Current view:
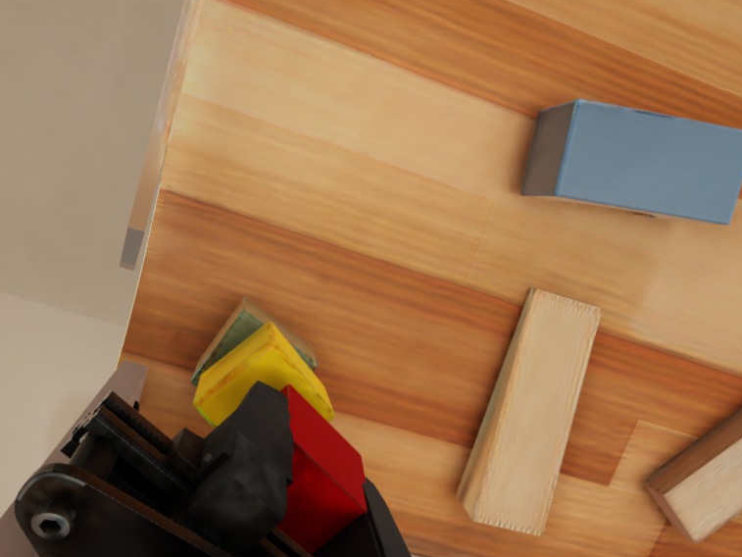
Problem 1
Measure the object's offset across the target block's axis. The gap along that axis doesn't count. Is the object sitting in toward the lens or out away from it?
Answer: out

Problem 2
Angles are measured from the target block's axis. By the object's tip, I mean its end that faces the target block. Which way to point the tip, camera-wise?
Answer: Away from the camera.

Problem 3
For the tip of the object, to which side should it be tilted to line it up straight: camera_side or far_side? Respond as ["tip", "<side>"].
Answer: ["tip", "far_side"]

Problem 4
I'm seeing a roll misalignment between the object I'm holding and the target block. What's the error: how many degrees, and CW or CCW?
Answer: 5° CCW

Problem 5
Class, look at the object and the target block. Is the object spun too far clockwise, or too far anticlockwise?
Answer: anticlockwise

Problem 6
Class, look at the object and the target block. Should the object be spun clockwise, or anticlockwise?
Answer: clockwise

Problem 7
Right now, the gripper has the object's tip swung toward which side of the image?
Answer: Right

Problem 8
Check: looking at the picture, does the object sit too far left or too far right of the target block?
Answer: Too far right

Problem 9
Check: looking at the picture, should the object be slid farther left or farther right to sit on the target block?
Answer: Farther left

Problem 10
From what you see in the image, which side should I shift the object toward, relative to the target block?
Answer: The left
